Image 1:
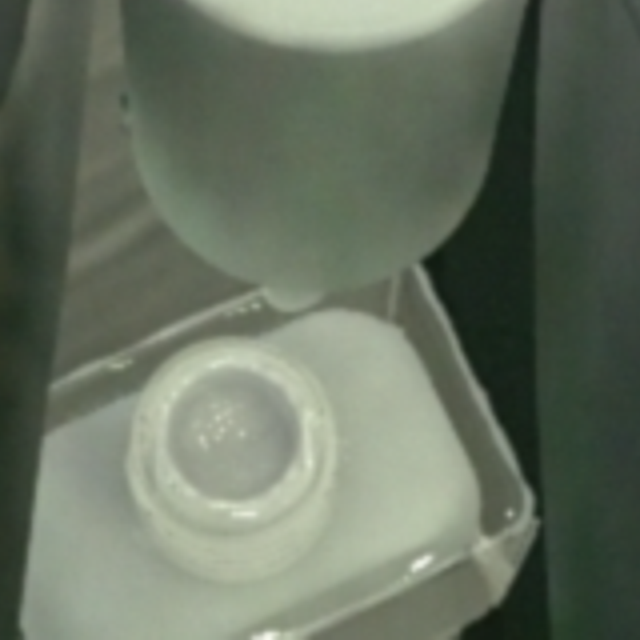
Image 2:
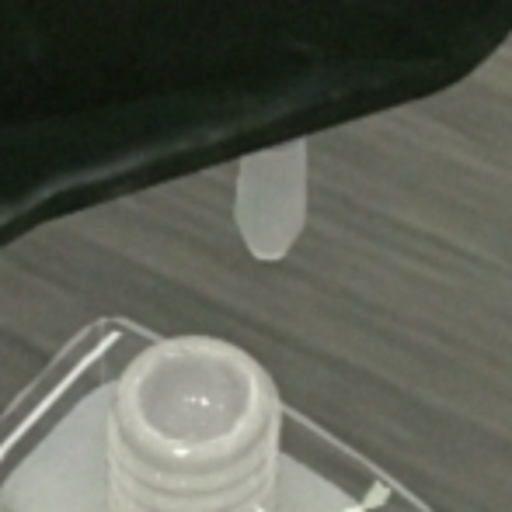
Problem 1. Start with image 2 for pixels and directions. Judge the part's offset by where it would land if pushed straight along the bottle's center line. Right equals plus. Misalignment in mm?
4.4 mm

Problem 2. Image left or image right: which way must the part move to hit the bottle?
Image left

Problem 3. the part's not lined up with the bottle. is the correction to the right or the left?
to the left

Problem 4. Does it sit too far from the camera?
No.

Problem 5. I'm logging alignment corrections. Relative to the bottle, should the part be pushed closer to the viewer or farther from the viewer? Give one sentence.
It should be pushed farther from the viewer.

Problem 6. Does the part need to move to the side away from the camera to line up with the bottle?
Yes
